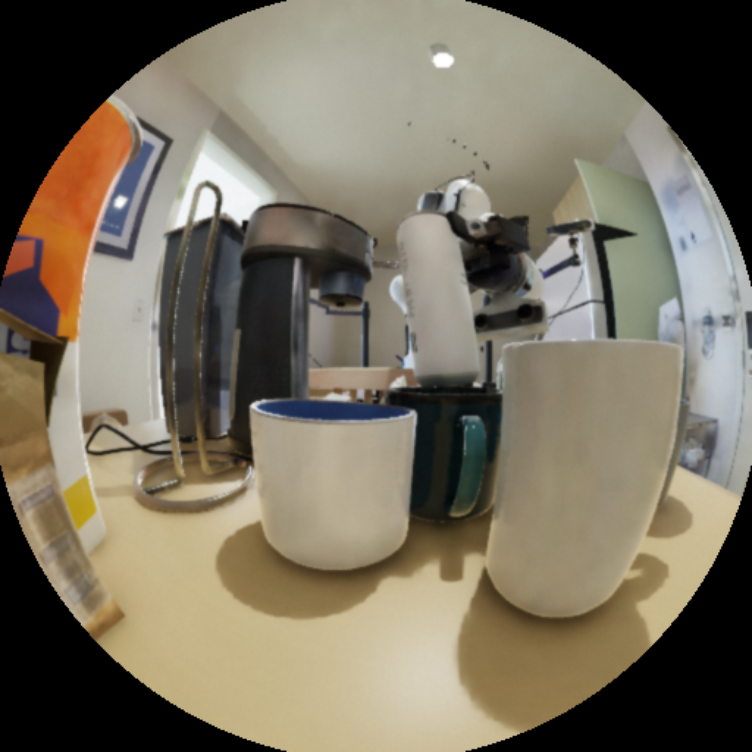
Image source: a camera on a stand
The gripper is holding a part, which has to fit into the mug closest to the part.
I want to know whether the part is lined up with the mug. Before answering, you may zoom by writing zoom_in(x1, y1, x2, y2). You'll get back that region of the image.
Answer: zoom_in(360, 190, 620, 450)
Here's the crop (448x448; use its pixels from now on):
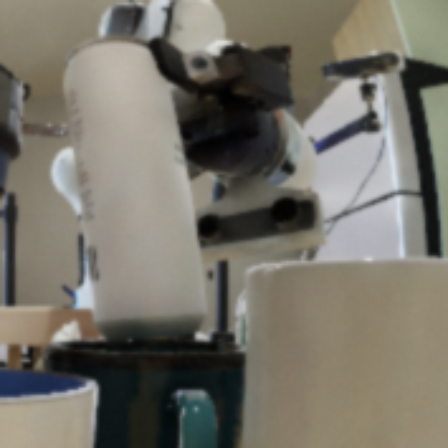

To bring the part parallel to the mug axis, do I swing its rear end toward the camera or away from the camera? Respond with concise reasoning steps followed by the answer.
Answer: If it were straight, the part would be seen about 86° from end-on
It's seen about 88° from end-on
Its rear end leans 88 - 86 = 2° away from the camera, so its lower end points toward the camera
Final answer: toward

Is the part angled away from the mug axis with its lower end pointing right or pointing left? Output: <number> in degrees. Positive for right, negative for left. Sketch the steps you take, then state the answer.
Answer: Lower end at (152, 336)
50 mm back along its center line: (142, 232)
If it were straight, that would be at (152, 231)
The difference has a component of 9.7 px left
At about 2.06 px/mm, that's 9.7 / 2.06 = 4.7 mm
Its rear end leans asin(4.7 / 50) = 5° that way, so its lower end points right
Final answer: 5
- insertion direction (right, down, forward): [0.00, 1.00, 0.04]
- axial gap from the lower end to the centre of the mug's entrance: 4.6 mm
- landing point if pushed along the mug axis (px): (152, 345)
